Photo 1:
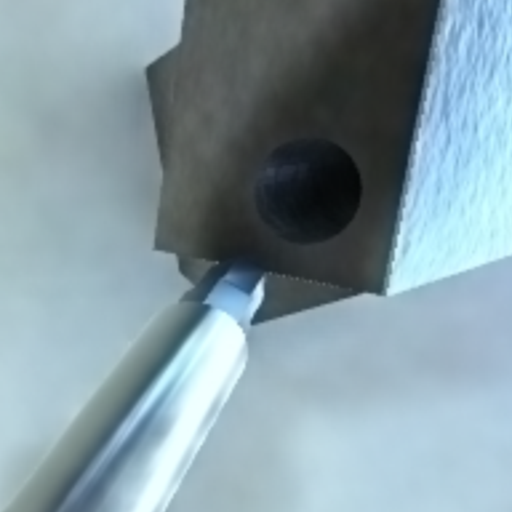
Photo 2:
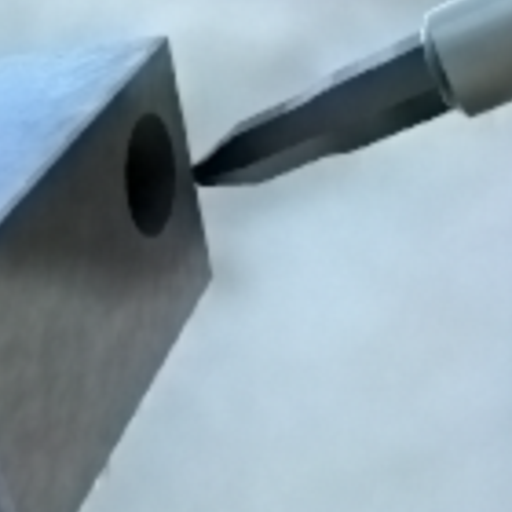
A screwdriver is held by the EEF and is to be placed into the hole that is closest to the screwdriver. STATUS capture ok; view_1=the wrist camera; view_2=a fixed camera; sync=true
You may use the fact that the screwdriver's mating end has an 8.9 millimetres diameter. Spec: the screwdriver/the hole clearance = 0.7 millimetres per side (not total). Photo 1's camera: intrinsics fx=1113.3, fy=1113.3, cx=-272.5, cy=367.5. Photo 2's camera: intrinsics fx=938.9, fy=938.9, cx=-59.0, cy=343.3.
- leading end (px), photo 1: (247, 265)
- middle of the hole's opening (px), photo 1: (305, 191)
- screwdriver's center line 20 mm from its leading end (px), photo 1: (198, 340)
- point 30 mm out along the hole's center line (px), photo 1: (121, 228)
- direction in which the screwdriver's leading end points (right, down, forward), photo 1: [0.56, -0.40, 0.72]
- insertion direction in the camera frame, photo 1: [0.80, -0.19, 0.57]
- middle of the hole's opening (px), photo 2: (151, 175)
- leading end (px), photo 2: (196, 176)
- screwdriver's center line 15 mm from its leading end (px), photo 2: (362, 103)
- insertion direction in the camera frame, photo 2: [-0.81, -0.05, 0.58]
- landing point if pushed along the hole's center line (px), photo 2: (192, 176)
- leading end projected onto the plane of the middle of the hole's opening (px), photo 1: (249, 265)

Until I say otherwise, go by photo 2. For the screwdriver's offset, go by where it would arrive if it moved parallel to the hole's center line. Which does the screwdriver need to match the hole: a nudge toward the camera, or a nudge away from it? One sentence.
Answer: It needs a nudge toward the camera.

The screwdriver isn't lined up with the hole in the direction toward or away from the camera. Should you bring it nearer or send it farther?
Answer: Nearer

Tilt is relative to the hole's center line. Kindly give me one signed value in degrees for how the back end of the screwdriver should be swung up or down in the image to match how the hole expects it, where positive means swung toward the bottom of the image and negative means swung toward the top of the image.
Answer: +20.4°

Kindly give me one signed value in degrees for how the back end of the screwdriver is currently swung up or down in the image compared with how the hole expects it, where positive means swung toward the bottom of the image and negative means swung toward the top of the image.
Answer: -20.4°

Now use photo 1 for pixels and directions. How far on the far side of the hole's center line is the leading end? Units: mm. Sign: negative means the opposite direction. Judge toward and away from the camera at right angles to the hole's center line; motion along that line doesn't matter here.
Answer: +7.3

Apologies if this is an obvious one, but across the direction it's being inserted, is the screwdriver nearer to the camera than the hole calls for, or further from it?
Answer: further

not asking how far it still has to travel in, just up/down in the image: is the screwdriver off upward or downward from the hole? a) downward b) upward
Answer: a

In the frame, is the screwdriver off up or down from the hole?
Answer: down
